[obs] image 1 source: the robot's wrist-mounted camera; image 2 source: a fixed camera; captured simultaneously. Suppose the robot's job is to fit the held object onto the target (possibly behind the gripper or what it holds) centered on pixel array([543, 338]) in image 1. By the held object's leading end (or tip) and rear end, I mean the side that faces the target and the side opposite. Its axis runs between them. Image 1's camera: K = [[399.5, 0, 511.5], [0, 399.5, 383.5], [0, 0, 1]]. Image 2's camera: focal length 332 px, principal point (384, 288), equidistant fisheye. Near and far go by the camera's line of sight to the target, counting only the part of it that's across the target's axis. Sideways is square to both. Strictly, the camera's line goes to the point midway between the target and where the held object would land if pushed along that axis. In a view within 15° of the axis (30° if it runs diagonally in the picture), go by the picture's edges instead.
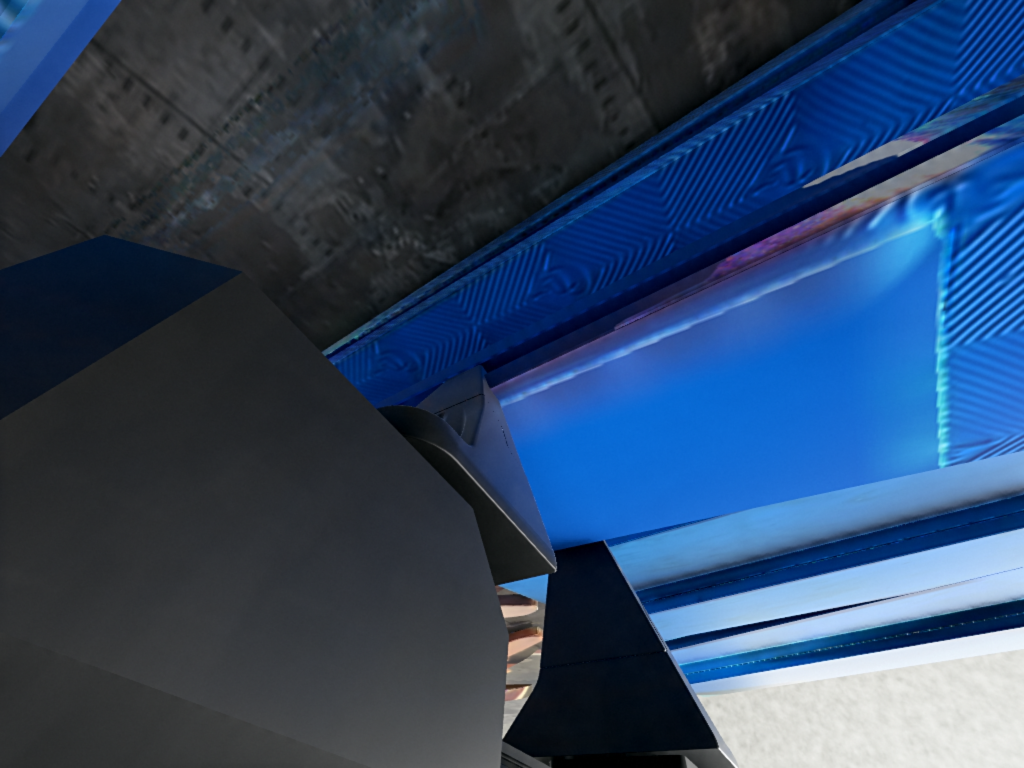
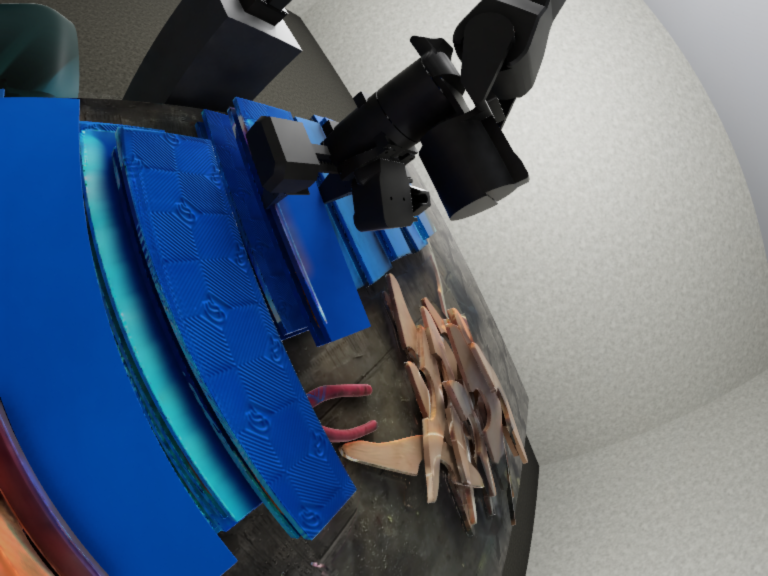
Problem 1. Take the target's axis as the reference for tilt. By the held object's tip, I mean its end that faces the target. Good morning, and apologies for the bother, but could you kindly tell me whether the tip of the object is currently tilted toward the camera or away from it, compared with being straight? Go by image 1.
Away
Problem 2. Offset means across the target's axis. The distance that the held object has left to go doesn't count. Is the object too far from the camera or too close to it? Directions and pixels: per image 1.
Too far from the camera, by 20.2 mm.
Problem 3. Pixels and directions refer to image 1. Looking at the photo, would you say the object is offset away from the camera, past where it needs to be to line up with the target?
Yes
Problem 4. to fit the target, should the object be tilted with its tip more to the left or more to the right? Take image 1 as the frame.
left
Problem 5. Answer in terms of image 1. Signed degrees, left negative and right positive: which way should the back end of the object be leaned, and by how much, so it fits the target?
+5°
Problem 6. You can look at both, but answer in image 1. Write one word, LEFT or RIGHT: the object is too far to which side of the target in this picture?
LEFT
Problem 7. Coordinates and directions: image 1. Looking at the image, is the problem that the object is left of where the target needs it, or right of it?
It's left of it.
